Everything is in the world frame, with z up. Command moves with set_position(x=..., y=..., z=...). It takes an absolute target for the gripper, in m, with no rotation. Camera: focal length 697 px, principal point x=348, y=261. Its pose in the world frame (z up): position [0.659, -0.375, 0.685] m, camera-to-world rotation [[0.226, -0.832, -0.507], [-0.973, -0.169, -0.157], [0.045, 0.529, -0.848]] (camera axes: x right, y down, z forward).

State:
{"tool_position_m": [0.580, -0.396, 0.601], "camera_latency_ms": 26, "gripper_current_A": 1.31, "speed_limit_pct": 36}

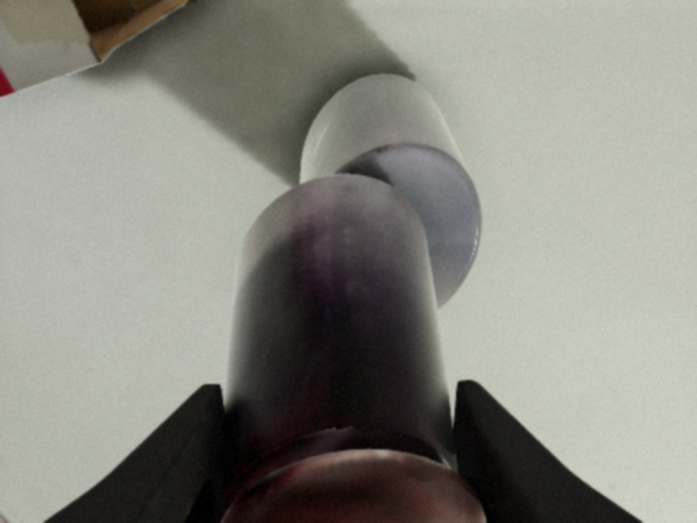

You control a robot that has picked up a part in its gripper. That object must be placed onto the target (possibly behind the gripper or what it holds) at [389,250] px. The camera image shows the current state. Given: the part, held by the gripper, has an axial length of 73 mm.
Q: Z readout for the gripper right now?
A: 0.601 m
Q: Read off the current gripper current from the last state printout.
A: 1.31 A
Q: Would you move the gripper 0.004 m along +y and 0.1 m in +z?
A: set_position(x=0.580, y=-0.392, z=0.701)
